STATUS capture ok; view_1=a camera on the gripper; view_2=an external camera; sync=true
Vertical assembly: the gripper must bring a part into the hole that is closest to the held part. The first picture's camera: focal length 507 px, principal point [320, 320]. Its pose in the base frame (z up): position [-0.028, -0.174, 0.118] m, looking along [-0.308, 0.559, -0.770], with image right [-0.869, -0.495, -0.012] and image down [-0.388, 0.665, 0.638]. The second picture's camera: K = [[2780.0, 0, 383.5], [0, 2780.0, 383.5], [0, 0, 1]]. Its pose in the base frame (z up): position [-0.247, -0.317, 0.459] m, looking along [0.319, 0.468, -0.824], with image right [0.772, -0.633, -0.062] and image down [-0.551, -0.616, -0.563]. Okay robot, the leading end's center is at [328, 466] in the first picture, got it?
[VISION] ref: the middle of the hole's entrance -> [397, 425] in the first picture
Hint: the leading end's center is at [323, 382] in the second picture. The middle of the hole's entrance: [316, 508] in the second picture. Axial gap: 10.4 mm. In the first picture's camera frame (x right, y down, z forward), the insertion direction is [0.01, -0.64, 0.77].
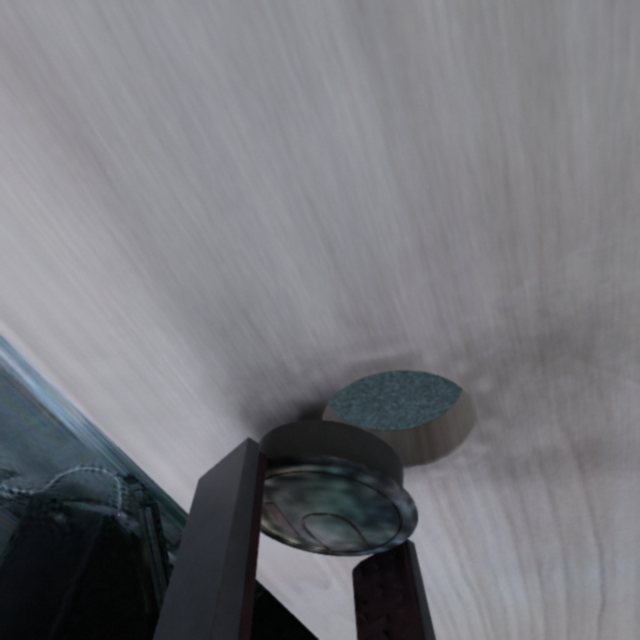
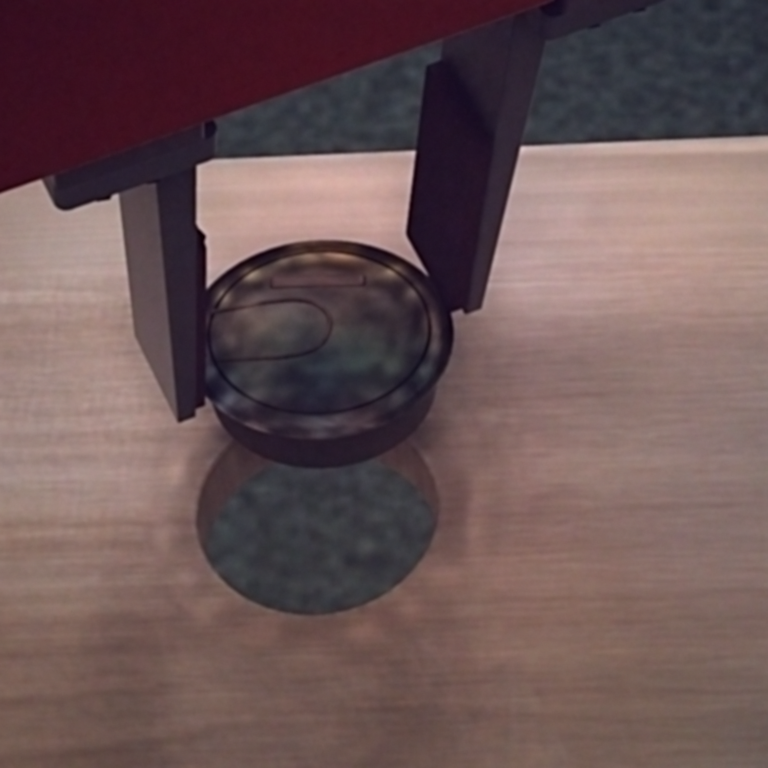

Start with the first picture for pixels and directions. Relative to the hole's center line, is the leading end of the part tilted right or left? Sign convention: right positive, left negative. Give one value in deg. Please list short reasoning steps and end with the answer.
Leading end at [328, 466]
10 mm back along its center line: [323, 498]
If it were straight, that would be at [328, 498]
The difference has a component of 5.0 px left
At about 3.68 px/mm, that's 5.0 / 3.68 = 1.4 mm
Its tail end leans asin(1.4 / 10) = 8° that way, so its leading end points right
So: +8
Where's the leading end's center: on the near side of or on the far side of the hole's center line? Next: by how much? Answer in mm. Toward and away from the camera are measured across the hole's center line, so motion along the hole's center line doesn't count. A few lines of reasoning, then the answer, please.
The first picture: leading end at [328, 466], hole at [397, 425]
The second picture: leading end at [323, 382], hole at [316, 508]
Let g be the gap along the axis, d the offset away from the first picture's camera, and s the offset to the right in the first picture
s ≈ -20.8 mm
In the first picture it looks 9.4 mm out along the axis: 0.79 g + 0.62 d + 0.05 s = 9.4
In the second picture it looks 4.9 mm across the axis (right is positive): -0.92 d - 0.4 s = 4.9
Solving: g = 10.3 mm, d = 3.7 mm
So: 3.7 mm to the far side
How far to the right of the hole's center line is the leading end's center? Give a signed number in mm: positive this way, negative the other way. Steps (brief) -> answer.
Leading end at [328, 466], hole at [397, 425]
Gap along the axis ≈ 10.4 mm
Pushed straight in, it lands at [328, 436]
Its miss has a component of 70.0 px left
Scale that way ≈ 3.37 px/mm
Offset = 70.0 / 3.37 = 20.8 mm
So: -20.8
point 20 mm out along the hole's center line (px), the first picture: [405, 485]
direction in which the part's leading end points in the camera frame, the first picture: [0.14, -0.65, 0.75]
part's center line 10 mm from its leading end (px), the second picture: [320, 346]
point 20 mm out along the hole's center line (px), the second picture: [307, 449]
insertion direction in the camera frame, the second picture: [0.06, 0.56, 0.82]
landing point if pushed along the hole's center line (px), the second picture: [328, 413]
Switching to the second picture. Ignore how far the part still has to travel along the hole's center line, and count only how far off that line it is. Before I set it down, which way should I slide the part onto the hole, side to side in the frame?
Left
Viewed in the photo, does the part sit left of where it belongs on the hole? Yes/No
No
